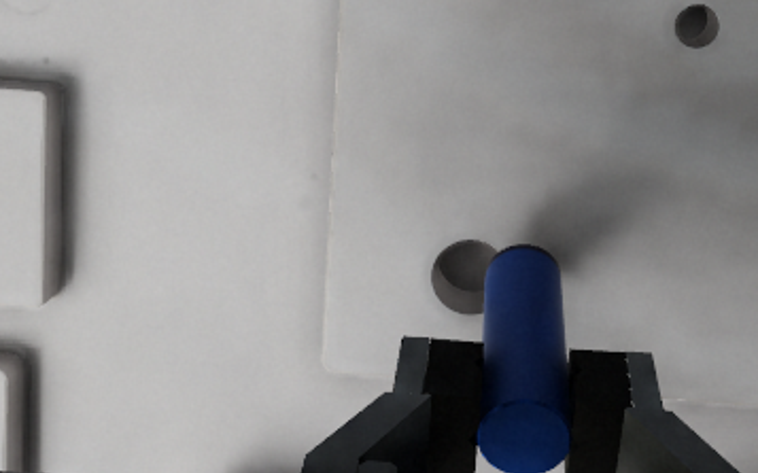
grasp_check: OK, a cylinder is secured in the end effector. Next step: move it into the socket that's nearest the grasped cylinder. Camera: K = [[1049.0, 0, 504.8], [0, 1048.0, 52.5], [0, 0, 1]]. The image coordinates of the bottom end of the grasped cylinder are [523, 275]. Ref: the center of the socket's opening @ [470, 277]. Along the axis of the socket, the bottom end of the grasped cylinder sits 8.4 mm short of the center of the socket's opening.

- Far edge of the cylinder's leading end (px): [520, 307]
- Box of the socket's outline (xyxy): [431, 240, 508, 314]
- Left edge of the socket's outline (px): [431, 274]
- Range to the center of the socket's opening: 23.3 cm
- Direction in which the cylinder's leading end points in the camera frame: [0.01, -0.35, 0.94]
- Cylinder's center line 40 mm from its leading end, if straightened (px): [522, 357]
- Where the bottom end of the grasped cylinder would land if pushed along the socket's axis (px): [523, 262]
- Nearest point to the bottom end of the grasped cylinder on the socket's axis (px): [468, 291]
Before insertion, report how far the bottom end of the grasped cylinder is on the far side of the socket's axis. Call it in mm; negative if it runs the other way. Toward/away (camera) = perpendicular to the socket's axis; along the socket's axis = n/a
-4.4
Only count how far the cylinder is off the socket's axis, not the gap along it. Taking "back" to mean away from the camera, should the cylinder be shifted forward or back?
back
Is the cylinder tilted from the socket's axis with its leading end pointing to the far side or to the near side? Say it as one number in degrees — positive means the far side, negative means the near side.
-13
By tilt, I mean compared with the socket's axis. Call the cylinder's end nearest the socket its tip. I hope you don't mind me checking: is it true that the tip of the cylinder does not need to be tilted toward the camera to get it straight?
Yes
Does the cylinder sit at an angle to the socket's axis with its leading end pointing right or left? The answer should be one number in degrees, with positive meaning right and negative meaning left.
-1
